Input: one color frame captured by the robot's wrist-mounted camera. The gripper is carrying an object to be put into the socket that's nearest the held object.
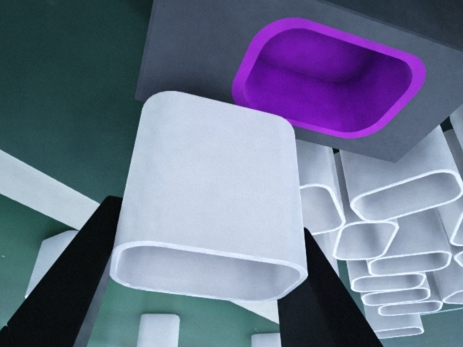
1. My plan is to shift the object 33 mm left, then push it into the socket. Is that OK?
Not yet. That move goes the wrong way. Move the object 33 mm right. Then slide it straight in.
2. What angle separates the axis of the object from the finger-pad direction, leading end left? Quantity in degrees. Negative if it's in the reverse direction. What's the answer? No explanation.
-0.2
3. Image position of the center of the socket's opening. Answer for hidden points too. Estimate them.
(326, 87)
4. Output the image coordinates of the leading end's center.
(215, 135)
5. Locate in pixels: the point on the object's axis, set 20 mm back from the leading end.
(212, 194)
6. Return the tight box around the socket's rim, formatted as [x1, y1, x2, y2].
[243, 28, 411, 132]
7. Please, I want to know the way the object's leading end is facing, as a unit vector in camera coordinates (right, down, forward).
[0.02, -0.82, 0.58]
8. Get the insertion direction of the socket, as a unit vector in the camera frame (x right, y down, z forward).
[0.01, -0.82, 0.58]
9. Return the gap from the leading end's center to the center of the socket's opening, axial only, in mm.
15
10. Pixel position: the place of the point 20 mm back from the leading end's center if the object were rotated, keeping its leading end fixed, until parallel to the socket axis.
(213, 194)
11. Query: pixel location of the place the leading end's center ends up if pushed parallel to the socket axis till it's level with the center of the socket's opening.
(217, 99)
